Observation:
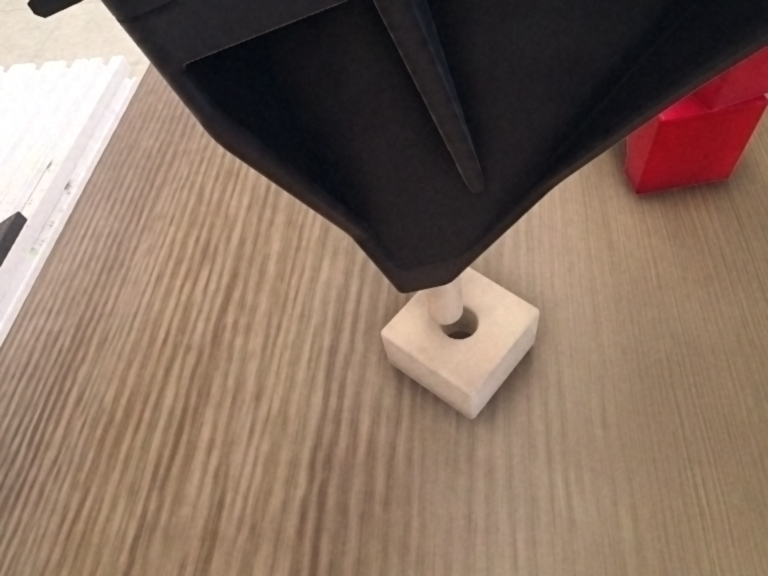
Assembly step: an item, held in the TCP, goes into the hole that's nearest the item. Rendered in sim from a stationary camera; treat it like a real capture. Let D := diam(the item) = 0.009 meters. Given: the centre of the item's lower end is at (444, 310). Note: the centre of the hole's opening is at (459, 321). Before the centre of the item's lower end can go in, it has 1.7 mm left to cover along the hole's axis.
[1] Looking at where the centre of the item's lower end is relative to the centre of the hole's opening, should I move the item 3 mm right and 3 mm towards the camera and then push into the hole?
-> Yes. It's already straight, so go ahead.
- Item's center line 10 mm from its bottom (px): (443, 287)
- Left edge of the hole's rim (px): (440, 322)
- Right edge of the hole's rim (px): (478, 320)
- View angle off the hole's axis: 30°
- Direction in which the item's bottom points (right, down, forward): [0.13, 0.56, 0.82]
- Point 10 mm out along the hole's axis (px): (458, 300)
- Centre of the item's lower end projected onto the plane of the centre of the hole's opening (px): (445, 313)
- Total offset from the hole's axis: 4 mm
